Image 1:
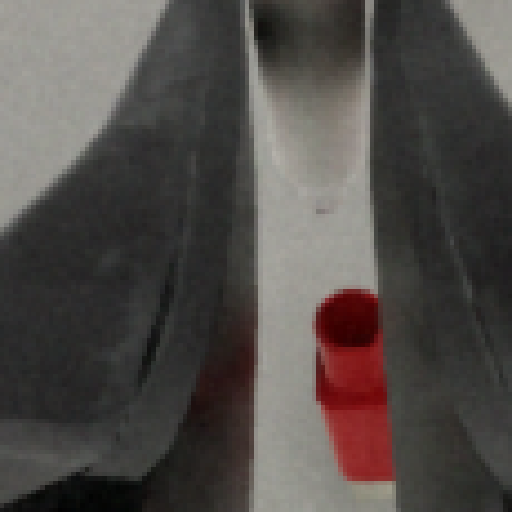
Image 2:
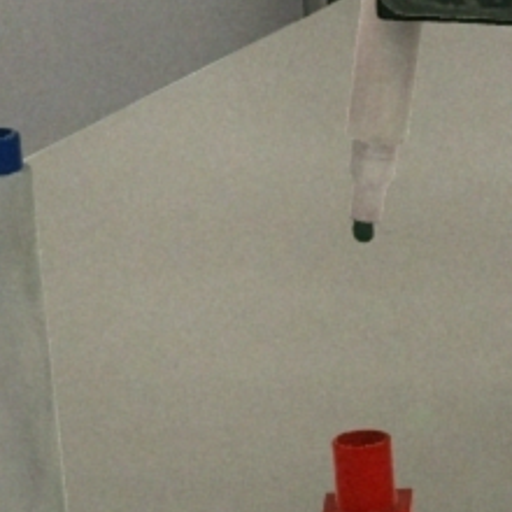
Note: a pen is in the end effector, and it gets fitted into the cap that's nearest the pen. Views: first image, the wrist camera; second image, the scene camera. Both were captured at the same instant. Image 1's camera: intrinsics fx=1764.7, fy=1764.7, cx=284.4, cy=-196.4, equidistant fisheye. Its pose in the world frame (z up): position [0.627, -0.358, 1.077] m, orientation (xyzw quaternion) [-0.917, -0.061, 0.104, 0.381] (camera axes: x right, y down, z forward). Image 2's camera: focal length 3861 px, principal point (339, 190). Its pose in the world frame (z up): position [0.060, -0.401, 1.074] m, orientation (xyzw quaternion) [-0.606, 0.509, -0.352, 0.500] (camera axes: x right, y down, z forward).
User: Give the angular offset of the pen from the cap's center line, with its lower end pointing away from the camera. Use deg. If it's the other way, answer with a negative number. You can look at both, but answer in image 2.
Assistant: -4.5
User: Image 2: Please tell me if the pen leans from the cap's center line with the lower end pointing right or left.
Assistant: left
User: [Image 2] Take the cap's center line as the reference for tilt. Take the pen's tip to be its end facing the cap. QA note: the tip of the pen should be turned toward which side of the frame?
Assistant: Right
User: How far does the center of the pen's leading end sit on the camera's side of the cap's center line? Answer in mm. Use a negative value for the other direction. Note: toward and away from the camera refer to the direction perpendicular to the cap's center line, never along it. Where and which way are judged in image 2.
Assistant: -0.5
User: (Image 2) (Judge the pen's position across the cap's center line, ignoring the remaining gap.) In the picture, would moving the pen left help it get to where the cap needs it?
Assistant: Yes
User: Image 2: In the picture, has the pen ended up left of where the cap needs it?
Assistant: No
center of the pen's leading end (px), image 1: (324, 203)
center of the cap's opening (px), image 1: (350, 320)
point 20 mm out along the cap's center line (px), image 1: (329, 233)
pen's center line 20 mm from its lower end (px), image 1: (317, 126)
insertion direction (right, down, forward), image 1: [0.14, 0.71, 0.69]
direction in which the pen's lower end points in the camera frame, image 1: [0.05, 0.56, 0.83]
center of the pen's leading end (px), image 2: (361, 242)
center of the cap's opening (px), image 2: (361, 438)
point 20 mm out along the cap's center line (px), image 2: (350, 310)
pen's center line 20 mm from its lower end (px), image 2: (379, 109)
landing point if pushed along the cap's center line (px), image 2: (378, 435)
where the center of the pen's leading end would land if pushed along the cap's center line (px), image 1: (356, 338)
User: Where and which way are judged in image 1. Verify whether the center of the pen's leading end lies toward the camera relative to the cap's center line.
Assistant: yes
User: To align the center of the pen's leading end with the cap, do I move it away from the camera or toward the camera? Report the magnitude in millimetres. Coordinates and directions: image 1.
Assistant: 2.6 mm away
